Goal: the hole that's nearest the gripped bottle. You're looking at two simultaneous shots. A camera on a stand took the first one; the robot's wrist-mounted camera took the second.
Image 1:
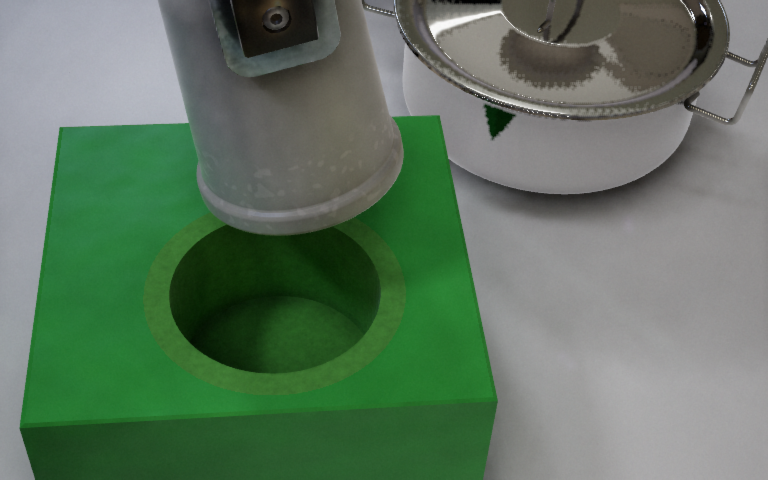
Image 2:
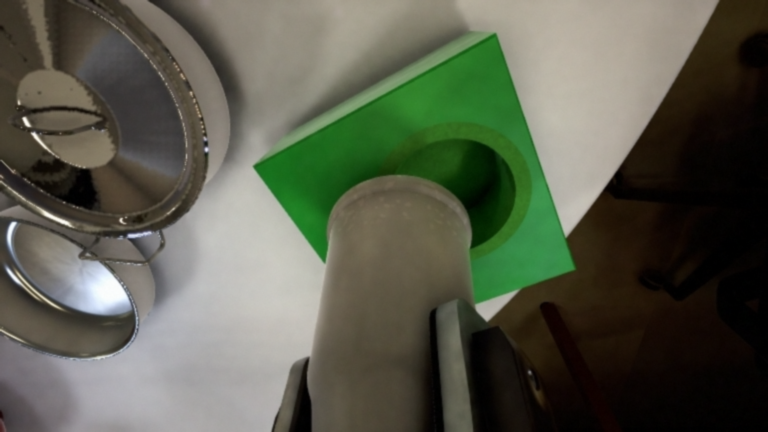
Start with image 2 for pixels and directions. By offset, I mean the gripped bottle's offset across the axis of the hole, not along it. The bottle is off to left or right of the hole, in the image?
Left
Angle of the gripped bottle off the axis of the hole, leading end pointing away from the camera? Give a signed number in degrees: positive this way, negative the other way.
-12
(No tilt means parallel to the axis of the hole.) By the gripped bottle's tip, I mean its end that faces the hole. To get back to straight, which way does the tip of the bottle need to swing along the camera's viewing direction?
Away from the camera
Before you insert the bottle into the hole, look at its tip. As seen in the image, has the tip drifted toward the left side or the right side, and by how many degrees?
The right side, 3 degrees
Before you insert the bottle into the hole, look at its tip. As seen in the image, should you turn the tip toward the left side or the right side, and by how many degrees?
The left side, 3 degrees
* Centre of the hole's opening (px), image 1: x=275, y=289
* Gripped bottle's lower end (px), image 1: x=302, y=170
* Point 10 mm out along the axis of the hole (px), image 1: x=274, y=258
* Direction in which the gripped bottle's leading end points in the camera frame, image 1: [0.15, 0.75, 0.64]
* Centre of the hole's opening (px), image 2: x=450, y=200
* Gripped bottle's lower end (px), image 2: x=398, y=231
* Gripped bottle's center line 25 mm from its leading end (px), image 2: x=396, y=294
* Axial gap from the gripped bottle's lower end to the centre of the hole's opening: 19.0 mm
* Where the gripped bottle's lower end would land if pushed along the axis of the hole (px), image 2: x=398, y=205
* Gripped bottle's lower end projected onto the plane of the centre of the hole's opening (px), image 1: x=302, y=230
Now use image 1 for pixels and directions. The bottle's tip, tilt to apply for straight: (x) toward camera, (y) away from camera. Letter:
y
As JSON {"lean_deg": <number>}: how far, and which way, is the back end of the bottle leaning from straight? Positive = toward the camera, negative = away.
{"lean_deg": -6}
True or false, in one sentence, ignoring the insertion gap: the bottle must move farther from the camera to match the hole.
False, it must not move farther from the camera.
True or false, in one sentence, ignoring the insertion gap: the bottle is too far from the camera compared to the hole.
True, it is too far from the camera.
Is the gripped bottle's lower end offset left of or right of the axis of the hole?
Right
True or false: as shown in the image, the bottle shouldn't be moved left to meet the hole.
False
